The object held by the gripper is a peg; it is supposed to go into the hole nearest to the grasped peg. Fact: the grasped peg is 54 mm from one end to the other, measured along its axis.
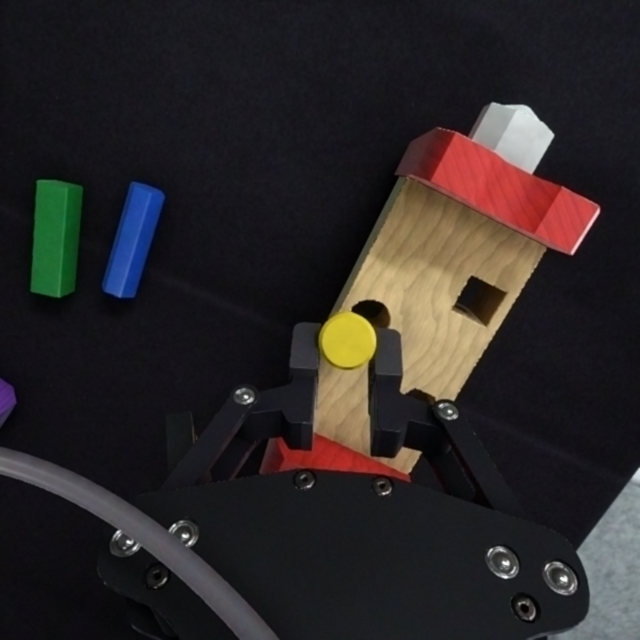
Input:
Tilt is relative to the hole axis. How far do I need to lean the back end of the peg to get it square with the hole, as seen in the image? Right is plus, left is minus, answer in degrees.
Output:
-2°

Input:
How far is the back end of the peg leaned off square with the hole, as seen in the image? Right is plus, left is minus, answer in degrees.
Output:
2°

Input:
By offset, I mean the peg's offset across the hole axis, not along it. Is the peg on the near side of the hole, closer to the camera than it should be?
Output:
No

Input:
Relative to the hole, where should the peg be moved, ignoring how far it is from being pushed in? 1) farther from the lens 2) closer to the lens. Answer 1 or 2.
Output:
2

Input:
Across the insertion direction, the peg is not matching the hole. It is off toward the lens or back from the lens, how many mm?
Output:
Back from the lens, 1.8 mm.

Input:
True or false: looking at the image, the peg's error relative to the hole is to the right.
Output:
False

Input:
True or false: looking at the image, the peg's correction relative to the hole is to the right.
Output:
True

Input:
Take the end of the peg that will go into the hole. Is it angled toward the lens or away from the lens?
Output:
Away from the lens
